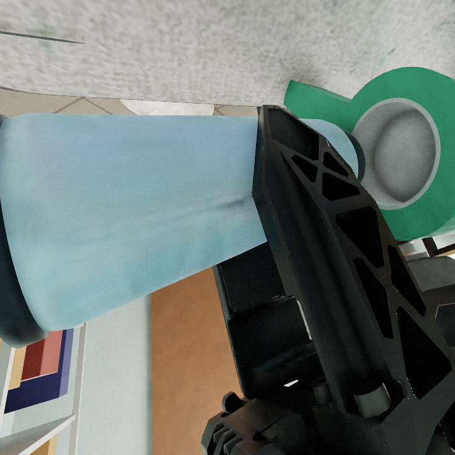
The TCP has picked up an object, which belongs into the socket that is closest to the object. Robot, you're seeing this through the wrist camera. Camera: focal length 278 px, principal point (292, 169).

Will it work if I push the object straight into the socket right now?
Not yet. Tilt the object's rear end 12° toward the top of the picture and 4° away from the viewer, pivoting on its leading end. Move the object 5 mm toward the top of the picture and 21 mm toward the viewer. Then guide it straight in.
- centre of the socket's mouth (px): (385, 154)
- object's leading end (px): (342, 161)
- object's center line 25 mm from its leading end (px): (297, 170)
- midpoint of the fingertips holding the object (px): (245, 147)
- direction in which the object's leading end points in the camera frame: [0.80, -0.16, 0.57]
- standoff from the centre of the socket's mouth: 3 mm
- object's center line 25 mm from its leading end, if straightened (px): (295, 157)
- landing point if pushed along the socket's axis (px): (346, 161)
